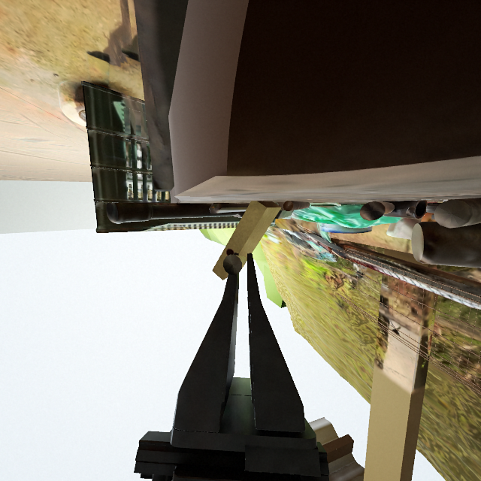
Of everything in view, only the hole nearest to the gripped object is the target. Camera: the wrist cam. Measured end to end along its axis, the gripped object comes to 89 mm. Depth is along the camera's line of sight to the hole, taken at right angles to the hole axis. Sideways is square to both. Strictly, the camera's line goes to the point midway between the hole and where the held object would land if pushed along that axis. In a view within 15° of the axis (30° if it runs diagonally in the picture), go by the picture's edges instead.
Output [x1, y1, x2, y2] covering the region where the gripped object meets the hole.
[190, 230, 290, 330]
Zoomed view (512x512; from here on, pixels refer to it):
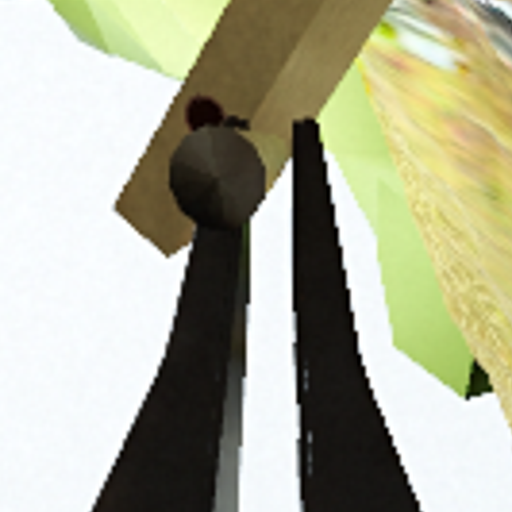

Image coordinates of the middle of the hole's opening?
(205, 117)

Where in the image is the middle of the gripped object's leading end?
(267, 151)

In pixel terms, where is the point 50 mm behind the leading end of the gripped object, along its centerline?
(251, 160)

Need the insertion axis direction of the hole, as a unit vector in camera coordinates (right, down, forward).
[0.44, -0.16, 0.88]

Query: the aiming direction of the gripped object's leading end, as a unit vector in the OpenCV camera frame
[0.04, 0.09, 1.00]

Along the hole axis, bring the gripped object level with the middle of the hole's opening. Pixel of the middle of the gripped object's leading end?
(280, 144)

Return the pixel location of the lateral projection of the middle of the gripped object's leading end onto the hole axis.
(191, 123)

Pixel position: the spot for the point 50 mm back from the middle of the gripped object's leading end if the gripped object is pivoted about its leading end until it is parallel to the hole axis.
(54, 273)

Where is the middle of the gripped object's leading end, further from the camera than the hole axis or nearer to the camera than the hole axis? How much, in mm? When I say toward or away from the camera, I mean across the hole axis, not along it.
Nearer, 9.8 mm

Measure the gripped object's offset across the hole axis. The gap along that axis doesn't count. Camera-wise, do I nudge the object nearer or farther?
farther

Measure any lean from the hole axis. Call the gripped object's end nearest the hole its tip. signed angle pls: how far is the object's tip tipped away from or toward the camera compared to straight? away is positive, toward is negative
+28°

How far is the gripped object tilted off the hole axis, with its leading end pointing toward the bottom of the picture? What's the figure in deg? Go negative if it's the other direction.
2

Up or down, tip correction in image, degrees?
Up 2°
